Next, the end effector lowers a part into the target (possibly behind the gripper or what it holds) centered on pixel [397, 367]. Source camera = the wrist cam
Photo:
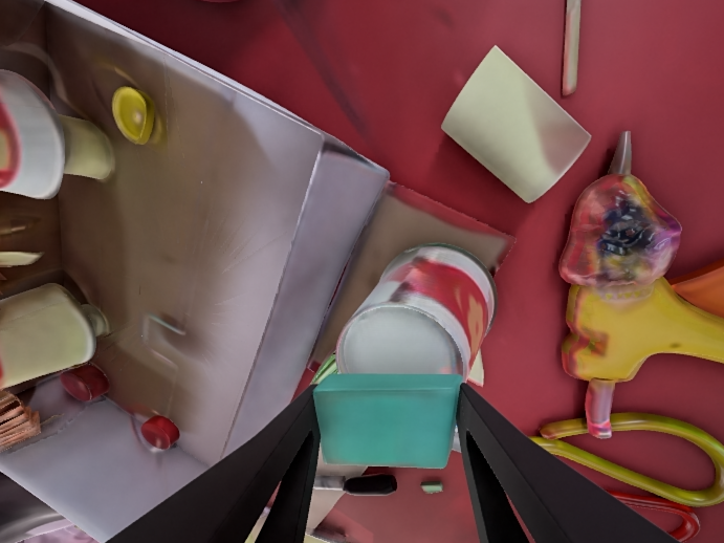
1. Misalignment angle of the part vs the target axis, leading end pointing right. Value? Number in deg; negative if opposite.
-16

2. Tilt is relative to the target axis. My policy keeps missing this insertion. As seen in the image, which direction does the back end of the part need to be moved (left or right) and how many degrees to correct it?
Left, 16 degrees

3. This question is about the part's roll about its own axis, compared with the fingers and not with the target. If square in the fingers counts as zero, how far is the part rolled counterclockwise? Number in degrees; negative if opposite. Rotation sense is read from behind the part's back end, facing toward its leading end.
-1

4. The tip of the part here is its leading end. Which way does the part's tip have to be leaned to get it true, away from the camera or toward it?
Away

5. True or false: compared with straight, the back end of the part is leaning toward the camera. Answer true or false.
false

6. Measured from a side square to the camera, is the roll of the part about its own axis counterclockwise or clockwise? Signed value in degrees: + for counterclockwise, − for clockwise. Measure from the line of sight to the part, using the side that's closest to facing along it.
-1

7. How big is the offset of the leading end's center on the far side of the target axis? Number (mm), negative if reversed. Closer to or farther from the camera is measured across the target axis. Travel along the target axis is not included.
11

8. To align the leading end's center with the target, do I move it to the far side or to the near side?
Near side

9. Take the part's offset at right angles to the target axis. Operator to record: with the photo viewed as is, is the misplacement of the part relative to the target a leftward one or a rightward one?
Rightward
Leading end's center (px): (393, 413)
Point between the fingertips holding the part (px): (388, 396)
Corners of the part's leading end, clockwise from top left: (324, 371), (463, 372), (451, 449), (335, 447)
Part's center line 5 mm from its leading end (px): (393, 425)
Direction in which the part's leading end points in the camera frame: [0.04, -0.49, 0.87]
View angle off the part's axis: 50°
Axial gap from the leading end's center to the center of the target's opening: 13 mm
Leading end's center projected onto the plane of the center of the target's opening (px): (400, 392)
